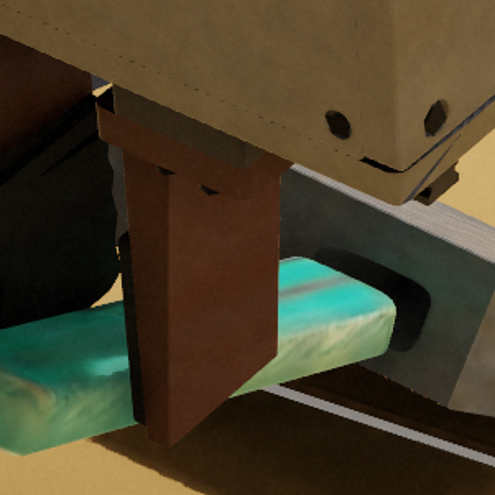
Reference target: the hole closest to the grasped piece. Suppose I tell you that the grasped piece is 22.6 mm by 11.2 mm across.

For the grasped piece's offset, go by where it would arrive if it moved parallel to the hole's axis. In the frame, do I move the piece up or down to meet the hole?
up
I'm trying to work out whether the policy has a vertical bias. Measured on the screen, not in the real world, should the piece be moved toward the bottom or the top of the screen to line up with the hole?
Top
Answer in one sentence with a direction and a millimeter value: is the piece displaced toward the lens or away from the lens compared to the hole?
It is displaced 2.6 mm away from the lens.
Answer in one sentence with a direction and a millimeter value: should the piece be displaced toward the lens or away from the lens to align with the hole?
It should be displaced 2.6 mm toward the lens.
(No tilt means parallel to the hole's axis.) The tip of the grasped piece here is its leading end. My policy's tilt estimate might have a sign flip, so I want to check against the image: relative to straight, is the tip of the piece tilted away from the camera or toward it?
The tip is tilted toward the camera.
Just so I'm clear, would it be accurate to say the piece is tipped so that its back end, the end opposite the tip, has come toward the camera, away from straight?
No
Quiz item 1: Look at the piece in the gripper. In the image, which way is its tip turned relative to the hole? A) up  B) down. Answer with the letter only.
A
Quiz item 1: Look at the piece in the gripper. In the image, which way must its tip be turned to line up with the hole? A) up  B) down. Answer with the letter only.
B
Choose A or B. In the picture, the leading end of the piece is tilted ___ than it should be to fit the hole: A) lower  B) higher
B
